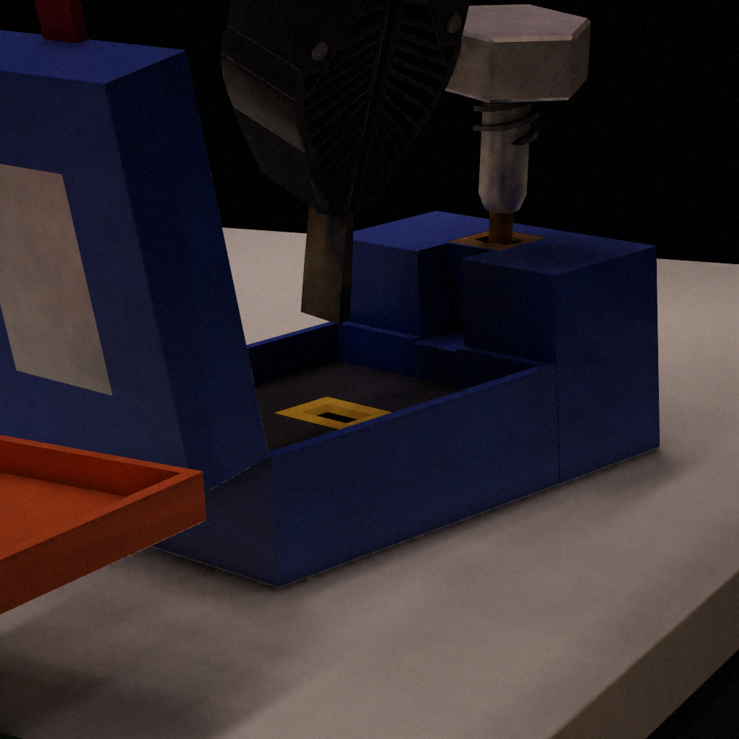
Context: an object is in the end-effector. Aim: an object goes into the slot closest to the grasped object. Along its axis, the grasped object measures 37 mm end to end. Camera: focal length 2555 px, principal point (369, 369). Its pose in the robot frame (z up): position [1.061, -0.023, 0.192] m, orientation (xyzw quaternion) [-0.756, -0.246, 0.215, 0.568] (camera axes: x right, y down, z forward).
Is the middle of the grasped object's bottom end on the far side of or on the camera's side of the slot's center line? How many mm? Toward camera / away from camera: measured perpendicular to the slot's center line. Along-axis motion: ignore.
camera's side, 1 mm
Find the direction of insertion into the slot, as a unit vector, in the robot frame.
[0.00, 0.00, -1.00]
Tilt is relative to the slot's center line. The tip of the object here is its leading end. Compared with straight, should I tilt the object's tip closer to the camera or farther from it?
Closer to the camera.
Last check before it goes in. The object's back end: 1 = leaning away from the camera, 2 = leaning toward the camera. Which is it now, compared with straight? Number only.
2
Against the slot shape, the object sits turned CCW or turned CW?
CCW
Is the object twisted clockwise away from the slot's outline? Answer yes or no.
No
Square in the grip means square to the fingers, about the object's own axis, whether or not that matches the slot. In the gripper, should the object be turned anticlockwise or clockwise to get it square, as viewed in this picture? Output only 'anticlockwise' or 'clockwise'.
clockwise
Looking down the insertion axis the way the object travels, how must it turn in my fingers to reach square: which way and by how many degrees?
Clockwise, 8.6 degrees
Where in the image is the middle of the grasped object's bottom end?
(325, 316)
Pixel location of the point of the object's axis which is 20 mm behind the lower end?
(329, 236)
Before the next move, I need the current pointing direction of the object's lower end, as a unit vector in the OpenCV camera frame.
[-0.06, 0.92, 0.38]
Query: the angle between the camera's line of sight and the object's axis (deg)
69.1 deg
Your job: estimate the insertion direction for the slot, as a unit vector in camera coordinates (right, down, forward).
[0.05, 0.96, 0.26]
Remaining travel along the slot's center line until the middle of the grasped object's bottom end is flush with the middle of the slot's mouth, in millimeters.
25 mm
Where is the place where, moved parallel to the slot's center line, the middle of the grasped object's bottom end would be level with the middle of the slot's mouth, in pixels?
(330, 415)
